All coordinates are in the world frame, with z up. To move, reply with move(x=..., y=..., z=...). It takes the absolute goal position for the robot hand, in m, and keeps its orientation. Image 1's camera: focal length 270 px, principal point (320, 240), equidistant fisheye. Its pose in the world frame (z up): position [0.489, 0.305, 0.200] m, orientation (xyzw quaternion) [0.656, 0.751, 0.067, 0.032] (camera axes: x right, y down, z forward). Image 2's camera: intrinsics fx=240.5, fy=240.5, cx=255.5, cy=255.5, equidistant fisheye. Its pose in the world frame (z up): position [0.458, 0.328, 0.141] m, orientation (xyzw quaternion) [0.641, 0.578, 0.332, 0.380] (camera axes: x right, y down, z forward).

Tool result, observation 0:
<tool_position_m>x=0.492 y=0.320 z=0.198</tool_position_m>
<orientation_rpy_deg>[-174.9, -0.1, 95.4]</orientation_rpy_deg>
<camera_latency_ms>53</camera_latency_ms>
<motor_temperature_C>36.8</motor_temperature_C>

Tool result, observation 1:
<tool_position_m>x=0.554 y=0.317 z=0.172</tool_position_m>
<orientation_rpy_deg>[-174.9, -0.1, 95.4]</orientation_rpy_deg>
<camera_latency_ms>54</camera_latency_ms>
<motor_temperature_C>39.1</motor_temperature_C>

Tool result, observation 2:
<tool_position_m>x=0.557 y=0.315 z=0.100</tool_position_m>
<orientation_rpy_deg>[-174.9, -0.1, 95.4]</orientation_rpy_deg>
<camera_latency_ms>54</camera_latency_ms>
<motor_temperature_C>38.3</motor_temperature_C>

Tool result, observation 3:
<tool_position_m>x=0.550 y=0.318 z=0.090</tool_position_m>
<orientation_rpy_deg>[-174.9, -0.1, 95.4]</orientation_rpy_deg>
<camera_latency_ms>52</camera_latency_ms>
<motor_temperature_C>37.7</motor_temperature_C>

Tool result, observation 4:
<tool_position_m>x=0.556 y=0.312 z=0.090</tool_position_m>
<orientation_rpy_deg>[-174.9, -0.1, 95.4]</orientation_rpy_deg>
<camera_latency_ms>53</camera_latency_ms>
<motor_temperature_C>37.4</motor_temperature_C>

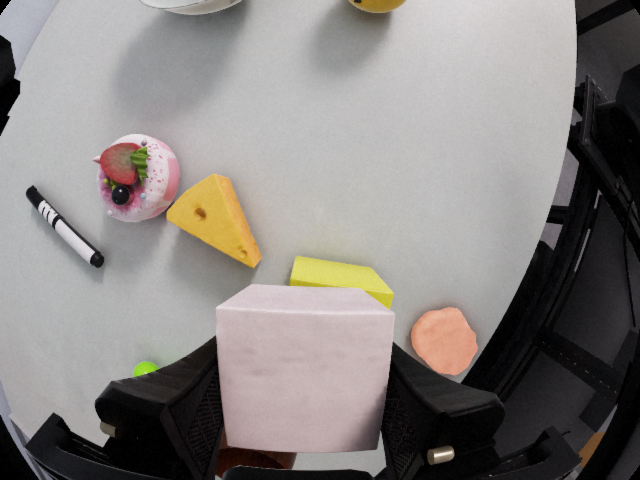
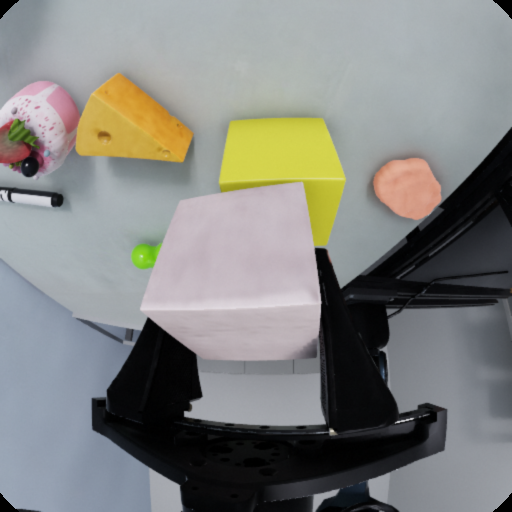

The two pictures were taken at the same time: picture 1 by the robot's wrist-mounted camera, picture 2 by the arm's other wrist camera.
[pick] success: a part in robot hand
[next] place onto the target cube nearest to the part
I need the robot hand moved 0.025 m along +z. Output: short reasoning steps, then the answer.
Now at x=0.556 y=0.312 z=0.090
Move by x=0.000 y=0.000 z=0.025
x: 0.556 + 0.000 = 0.556
y: 0.312 + 0.000 = 0.312
z: 0.090 + 0.025 = 0.115
Answer: move(x=0.556, y=0.312, z=0.115)

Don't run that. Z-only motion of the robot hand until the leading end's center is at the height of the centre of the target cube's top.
move(x=0.556, y=0.312, z=0.082)
